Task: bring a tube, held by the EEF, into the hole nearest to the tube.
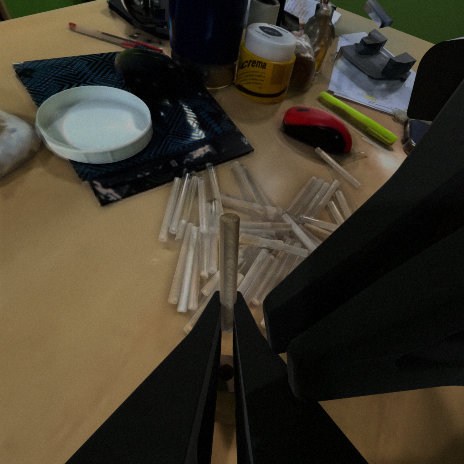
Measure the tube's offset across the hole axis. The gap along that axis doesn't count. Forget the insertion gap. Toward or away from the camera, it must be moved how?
Toward the camera
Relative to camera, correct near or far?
Near
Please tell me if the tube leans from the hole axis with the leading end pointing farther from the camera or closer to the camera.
Closer
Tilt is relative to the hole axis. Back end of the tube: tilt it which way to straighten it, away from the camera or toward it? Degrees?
Toward the camera, 4°
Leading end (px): (227, 327)
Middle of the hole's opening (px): (226, 372)
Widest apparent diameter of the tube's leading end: 15 px
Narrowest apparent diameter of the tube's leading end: 13 px
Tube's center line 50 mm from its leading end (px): (229, 226)
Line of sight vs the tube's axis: 38°
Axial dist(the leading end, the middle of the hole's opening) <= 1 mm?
No
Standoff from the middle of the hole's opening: 26.4 mm
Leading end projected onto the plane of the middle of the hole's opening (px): (226, 359)
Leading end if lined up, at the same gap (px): (227, 339)
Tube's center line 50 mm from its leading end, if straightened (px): (231, 231)
